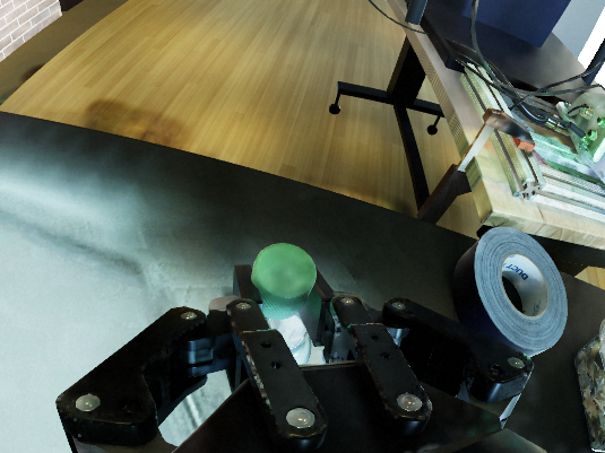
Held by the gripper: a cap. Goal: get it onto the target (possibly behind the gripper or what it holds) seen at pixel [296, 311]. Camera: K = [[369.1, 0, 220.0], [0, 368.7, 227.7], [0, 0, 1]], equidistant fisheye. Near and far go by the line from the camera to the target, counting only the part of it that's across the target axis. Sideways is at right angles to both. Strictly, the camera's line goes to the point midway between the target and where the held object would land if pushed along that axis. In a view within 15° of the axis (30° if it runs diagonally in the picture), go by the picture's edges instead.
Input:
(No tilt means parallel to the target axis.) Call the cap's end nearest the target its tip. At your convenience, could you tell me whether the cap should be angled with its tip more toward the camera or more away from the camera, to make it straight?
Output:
Away

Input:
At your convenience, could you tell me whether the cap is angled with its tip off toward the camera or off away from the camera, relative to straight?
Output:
Toward

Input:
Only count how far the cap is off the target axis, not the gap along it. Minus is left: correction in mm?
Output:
12 mm

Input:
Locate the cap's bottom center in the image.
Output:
(276, 294)

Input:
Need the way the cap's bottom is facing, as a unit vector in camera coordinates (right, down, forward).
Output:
[-0.03, 0.58, 0.81]

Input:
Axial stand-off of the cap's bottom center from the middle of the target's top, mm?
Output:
22 mm

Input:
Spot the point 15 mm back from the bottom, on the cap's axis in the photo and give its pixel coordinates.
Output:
(282, 278)

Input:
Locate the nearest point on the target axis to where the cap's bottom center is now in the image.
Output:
(306, 294)

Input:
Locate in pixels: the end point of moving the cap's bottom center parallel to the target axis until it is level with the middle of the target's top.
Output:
(269, 311)

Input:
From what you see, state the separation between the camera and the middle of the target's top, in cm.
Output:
18.6 cm
